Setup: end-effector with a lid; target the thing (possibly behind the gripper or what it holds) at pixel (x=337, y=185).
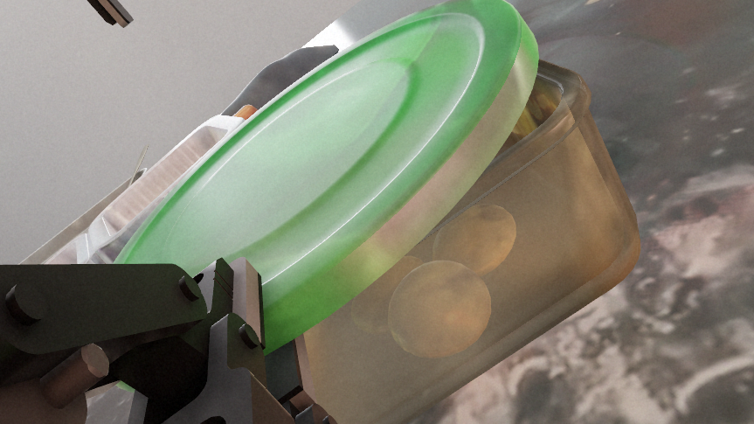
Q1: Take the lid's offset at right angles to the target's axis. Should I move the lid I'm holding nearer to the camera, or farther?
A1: I should move it farther.
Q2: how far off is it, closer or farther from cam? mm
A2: closer, 10.7 mm
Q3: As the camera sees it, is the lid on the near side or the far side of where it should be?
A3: the near side
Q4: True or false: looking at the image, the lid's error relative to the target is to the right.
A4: False
